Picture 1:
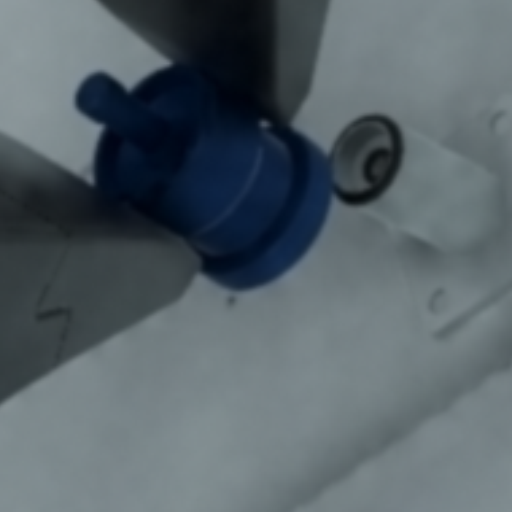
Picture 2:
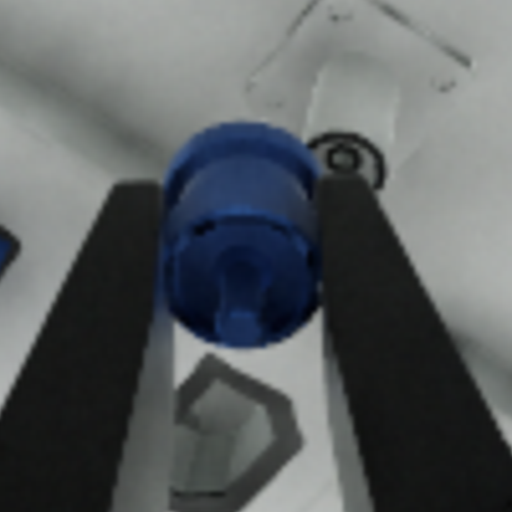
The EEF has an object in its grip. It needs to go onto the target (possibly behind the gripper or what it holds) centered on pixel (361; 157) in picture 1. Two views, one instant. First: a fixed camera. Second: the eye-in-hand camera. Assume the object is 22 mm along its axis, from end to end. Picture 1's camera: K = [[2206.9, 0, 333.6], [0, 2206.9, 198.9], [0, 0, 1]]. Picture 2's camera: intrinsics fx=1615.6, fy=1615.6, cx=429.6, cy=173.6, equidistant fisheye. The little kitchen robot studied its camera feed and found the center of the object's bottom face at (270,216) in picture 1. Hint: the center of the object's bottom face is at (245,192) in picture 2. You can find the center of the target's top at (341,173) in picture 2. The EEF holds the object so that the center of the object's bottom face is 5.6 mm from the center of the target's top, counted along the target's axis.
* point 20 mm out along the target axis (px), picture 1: (203,78)
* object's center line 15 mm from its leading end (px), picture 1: (152,133)
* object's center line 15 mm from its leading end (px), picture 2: (242,281)
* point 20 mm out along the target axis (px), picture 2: (315,303)
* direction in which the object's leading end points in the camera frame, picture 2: [-0.09, -0.47, 0.88]
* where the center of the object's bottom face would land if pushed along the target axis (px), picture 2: (254,158)
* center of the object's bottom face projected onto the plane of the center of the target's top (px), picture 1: (313,235)
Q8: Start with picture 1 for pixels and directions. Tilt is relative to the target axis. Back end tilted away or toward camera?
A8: away
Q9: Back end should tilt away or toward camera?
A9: toward
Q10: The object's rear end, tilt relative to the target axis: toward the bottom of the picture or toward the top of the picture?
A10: up
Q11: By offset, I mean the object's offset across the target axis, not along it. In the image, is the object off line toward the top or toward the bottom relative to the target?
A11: Toward the bottom
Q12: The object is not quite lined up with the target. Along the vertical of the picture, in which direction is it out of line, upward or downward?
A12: Downward
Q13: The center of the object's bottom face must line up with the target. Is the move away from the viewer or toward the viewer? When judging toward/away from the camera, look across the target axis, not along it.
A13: toward
